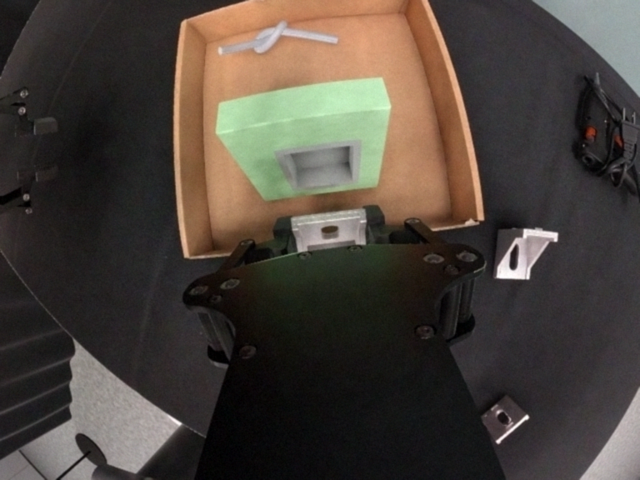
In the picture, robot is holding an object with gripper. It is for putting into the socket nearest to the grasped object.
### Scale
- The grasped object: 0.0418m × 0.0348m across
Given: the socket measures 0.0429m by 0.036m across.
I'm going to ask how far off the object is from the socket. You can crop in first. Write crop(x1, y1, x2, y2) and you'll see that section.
crop(250, 110, 400, 260)
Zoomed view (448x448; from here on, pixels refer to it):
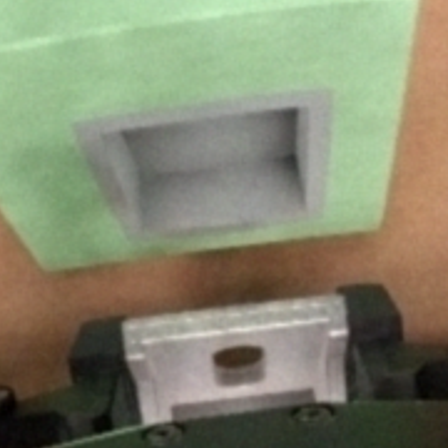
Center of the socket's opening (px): (215, 177)
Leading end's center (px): (235, 340)
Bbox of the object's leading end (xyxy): [207, 300, 258, 372]
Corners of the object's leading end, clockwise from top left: (207, 306), (256, 300), (258, 367), (219, 372)
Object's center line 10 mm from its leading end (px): (242, 394)
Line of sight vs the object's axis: 70°
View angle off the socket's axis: 61°
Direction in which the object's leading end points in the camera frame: [-0.11, -0.95, 0.30]
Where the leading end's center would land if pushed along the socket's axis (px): (218, 177)
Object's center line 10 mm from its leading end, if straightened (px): (241, 394)
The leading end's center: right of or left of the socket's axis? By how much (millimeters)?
Right, 0.5 mm
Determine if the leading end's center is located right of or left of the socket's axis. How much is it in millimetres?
Right, 0.5 mm
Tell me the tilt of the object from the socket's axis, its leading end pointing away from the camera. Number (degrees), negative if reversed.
2
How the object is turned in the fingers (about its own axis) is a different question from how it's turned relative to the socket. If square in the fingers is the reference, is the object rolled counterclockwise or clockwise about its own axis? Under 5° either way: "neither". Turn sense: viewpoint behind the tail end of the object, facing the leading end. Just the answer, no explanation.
neither
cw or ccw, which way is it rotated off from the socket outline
cw
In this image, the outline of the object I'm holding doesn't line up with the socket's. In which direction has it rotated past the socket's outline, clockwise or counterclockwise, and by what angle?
Clockwise, 2°.
